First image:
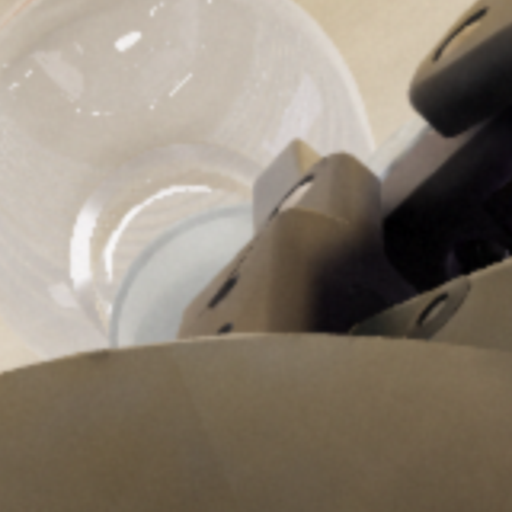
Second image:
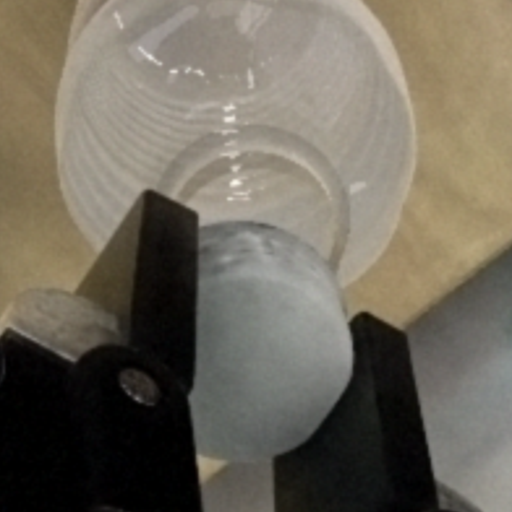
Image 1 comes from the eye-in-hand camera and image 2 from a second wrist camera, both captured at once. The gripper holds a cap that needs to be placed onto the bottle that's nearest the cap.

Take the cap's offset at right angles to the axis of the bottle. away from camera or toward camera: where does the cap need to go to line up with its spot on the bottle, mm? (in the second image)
away from camera, 2.0 mm

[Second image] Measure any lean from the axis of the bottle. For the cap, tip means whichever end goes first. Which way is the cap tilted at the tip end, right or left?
Left

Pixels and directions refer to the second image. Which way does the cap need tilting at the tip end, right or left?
Right

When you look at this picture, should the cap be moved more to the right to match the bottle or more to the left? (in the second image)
right

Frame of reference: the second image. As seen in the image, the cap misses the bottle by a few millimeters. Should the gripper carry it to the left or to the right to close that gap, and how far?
To the right, 4.4 mm

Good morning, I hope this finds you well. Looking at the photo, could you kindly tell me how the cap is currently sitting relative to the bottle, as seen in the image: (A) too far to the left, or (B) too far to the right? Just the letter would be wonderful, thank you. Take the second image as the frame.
A
